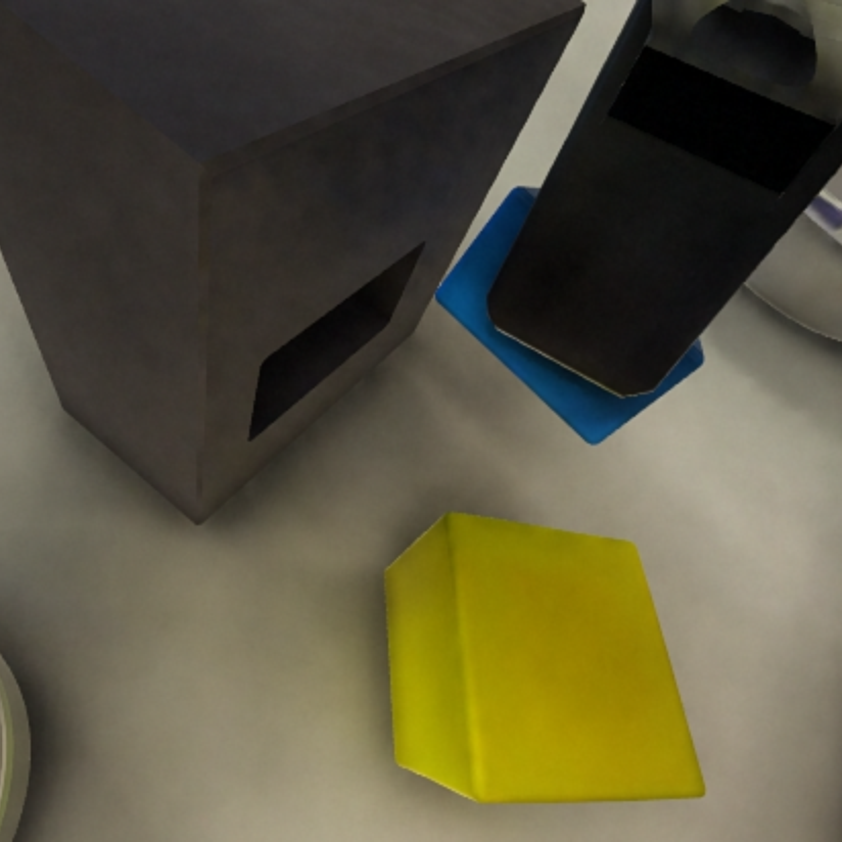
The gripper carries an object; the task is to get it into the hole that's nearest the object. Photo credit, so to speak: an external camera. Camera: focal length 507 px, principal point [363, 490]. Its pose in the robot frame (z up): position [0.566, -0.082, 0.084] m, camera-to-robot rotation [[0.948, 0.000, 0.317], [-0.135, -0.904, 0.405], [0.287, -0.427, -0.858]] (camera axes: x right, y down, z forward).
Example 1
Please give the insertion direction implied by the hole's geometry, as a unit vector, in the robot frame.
[-0.70, 0.71, 0.00]
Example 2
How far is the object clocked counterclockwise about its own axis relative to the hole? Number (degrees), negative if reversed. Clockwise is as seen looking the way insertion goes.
-19
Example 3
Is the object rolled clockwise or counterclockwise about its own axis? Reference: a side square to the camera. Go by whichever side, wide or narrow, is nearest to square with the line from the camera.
counterclockwise
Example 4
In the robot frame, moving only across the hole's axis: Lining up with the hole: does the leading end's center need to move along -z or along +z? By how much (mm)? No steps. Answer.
16 mm -z
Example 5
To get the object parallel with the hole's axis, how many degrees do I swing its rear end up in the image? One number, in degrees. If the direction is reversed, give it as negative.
+4
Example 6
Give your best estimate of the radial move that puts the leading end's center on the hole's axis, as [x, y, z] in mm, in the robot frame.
[-15.8, -15.7, -15.5]
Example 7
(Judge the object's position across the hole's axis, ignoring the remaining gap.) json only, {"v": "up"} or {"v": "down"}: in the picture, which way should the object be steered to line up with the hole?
{"v": "down"}
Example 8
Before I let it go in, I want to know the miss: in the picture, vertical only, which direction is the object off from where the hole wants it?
Up
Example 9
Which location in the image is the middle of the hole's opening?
[339, 339]
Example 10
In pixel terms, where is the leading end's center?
[503, 234]
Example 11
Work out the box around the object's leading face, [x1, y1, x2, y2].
[428, 181, 563, 297]
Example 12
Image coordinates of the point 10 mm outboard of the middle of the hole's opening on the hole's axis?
[389, 380]
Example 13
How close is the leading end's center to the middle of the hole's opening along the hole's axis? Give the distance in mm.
9 mm
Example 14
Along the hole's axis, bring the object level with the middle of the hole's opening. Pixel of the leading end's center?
[454, 196]
